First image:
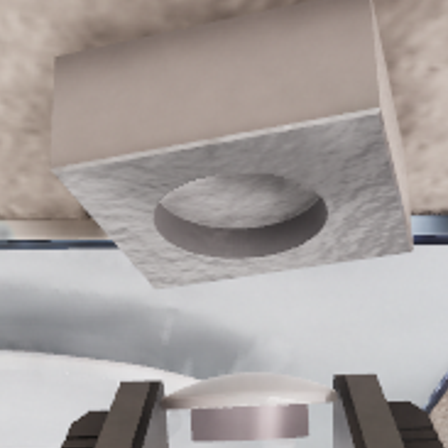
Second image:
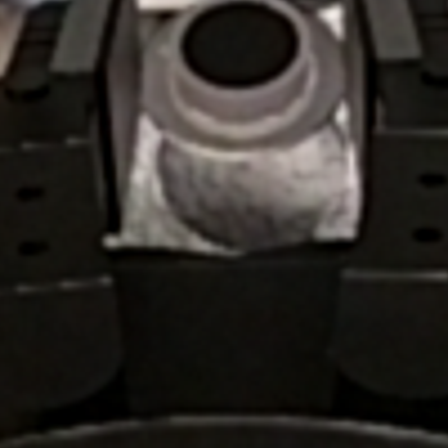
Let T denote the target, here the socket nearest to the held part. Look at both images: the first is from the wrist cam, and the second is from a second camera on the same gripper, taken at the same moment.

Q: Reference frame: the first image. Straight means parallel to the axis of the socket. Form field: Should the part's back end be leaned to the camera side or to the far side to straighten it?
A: The back end should be leaned 17° to the camera side.

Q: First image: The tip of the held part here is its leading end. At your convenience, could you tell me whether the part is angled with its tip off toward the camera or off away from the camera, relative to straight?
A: Toward
